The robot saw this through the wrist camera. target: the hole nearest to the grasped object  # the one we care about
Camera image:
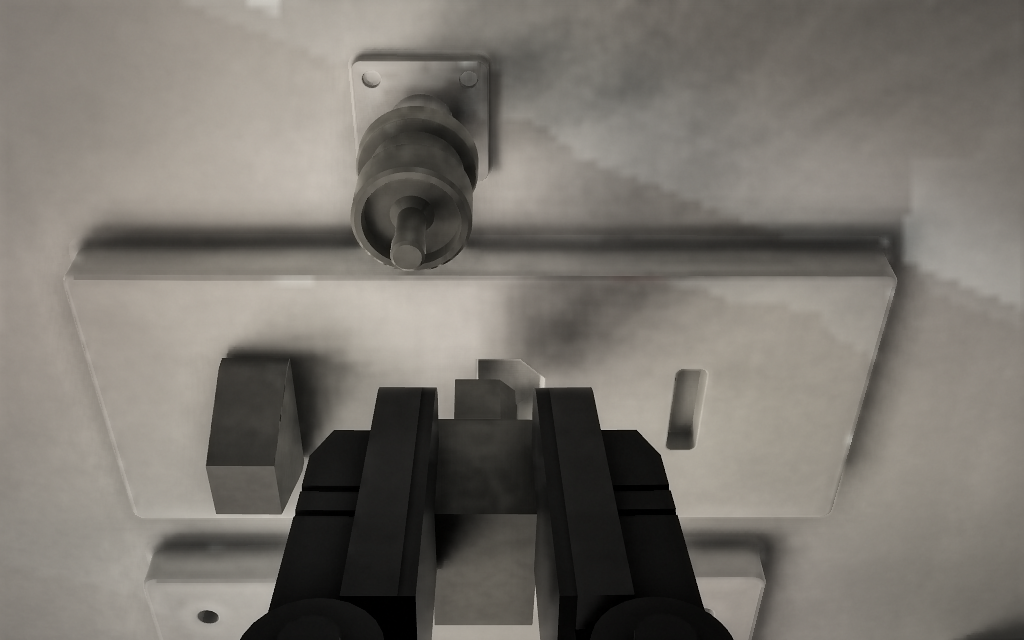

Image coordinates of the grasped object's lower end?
(484, 423)
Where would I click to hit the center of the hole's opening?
(510, 407)
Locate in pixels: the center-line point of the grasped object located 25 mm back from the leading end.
(484, 567)
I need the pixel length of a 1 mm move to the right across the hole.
6.5
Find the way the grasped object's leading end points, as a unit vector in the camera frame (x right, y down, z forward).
[-0.02, -0.62, 0.79]
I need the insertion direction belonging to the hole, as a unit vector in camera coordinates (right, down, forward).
[-0.01, -0.61, 0.79]
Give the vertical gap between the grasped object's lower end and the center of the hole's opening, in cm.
1.13 cm
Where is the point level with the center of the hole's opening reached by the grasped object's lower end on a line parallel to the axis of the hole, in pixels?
(485, 371)
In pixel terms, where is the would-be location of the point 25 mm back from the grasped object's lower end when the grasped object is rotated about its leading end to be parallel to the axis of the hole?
(483, 565)
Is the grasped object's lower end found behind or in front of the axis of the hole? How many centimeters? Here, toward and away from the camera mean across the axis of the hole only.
In front, 0.71 cm
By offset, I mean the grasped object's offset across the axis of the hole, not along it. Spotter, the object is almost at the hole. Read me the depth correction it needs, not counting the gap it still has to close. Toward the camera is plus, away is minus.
-7.1 mm
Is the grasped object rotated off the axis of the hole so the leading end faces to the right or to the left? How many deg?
0°
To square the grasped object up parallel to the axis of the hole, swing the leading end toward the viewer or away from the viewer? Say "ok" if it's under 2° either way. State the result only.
ok
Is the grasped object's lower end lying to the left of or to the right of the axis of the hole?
Left
